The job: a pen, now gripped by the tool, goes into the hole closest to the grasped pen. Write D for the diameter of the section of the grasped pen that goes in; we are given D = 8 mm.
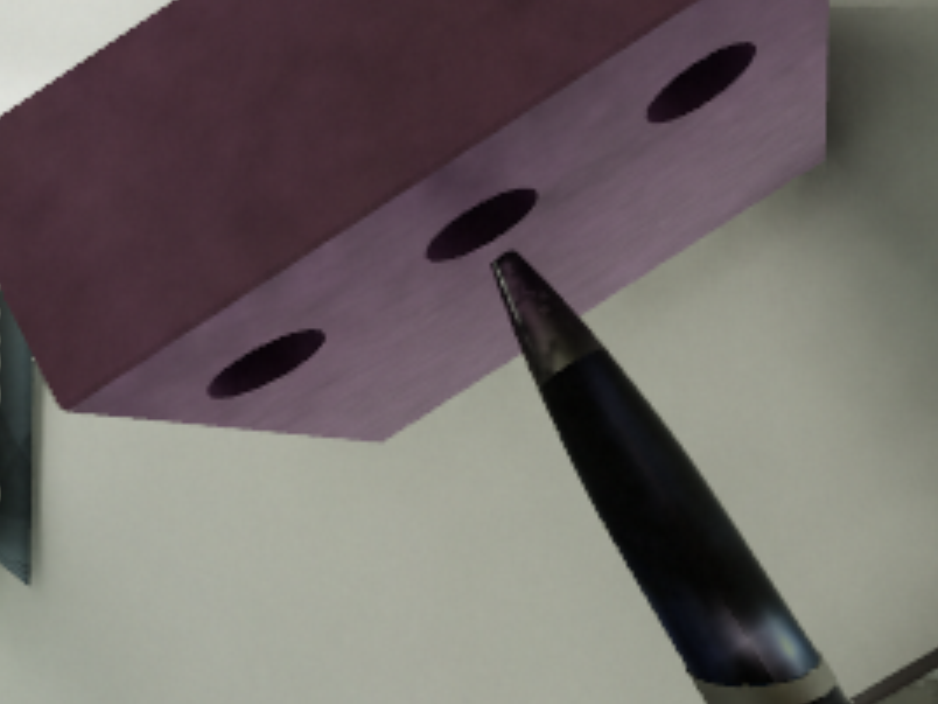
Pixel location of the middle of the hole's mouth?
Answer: (482, 225)
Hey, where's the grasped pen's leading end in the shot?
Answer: (503, 258)
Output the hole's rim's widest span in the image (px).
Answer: 128 px
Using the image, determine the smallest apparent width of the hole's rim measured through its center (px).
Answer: 39 px
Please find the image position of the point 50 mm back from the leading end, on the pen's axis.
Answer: (761, 676)
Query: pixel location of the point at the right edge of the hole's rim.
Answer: (537, 192)
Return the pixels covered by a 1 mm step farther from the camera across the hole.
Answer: 2.9
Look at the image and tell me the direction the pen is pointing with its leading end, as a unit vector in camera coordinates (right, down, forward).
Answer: [-0.52, -0.82, 0.25]
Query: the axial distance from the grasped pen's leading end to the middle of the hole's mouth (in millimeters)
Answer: 2.9 mm
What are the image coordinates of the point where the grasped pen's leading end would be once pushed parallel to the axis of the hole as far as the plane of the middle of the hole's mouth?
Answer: (490, 236)
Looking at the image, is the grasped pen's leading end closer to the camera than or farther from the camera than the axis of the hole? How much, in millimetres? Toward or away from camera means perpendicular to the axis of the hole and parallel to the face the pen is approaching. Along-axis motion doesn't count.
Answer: Farther, 4.7 mm
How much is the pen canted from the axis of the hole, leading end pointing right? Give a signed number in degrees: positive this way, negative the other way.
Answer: -1
